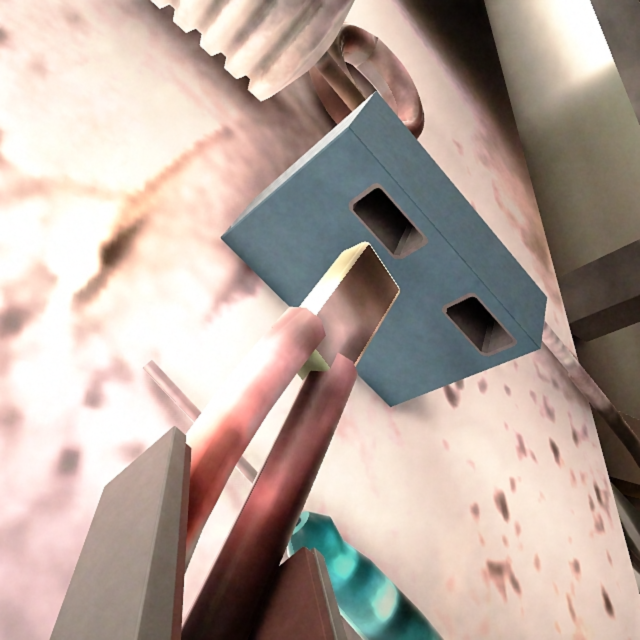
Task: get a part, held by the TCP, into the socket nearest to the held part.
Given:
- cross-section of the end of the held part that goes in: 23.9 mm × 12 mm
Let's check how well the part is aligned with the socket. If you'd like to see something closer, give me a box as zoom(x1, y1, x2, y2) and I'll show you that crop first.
zoom(200, 130, 500, 430)
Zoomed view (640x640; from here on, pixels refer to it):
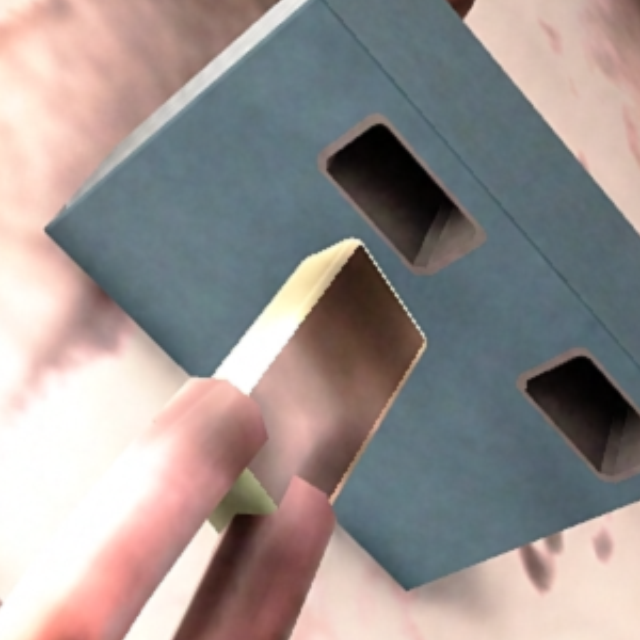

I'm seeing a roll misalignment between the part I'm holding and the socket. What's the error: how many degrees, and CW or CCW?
7° CW

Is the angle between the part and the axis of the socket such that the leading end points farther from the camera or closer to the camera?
closer

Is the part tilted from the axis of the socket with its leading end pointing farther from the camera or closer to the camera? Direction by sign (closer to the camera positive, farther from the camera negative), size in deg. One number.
2

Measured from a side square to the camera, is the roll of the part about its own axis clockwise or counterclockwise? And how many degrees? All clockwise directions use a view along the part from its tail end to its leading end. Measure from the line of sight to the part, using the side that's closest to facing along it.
clockwise, 31 degrees

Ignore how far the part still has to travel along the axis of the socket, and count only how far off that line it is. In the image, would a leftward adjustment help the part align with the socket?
Yes

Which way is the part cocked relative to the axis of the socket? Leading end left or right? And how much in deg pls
right, 1 degree
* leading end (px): (365, 293)
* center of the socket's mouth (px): (400, 198)
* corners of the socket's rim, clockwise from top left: (320, 164), (381, 119), (481, 233), (418, 272)
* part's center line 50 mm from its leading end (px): (248, 508)
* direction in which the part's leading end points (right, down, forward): [0.37, -0.64, 0.68]
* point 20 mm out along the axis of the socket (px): (368, 261)
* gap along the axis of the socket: 28 mm
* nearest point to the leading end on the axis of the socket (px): (354, 287)
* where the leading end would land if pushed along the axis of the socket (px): (410, 203)
